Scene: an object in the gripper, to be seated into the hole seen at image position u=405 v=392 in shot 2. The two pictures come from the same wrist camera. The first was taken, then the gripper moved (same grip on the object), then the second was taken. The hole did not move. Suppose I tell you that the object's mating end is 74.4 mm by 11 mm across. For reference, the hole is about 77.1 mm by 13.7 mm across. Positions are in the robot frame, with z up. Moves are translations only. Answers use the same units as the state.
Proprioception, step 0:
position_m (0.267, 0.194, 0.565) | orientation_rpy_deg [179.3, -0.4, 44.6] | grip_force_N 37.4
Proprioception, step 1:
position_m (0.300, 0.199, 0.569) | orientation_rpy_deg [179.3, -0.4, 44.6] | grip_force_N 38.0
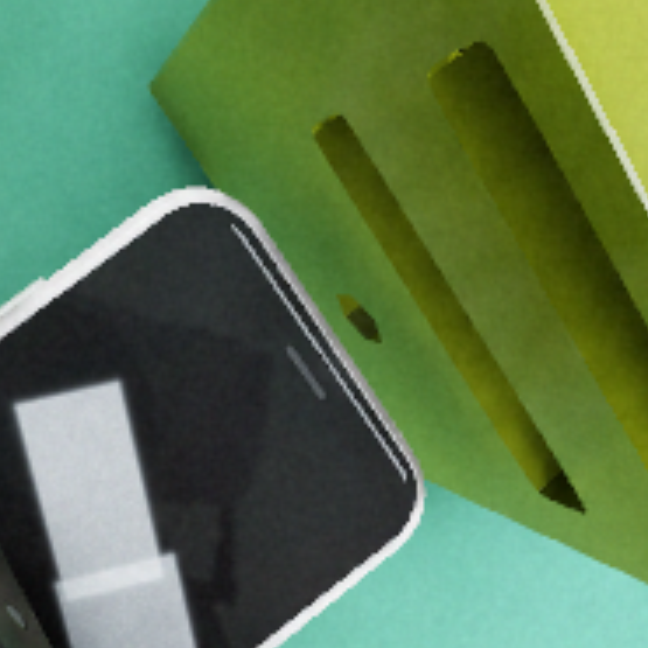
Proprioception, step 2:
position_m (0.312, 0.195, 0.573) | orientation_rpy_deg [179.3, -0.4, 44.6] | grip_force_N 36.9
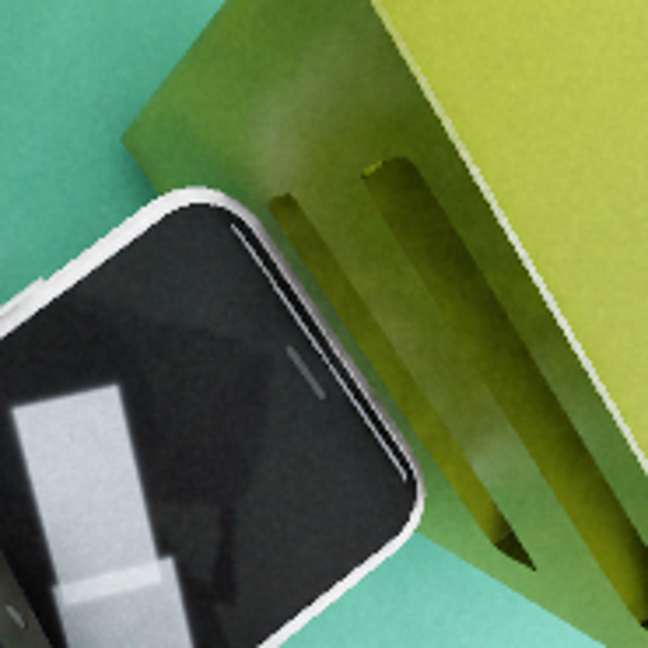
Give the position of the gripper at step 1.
(0.300, 0.199, 0.569)
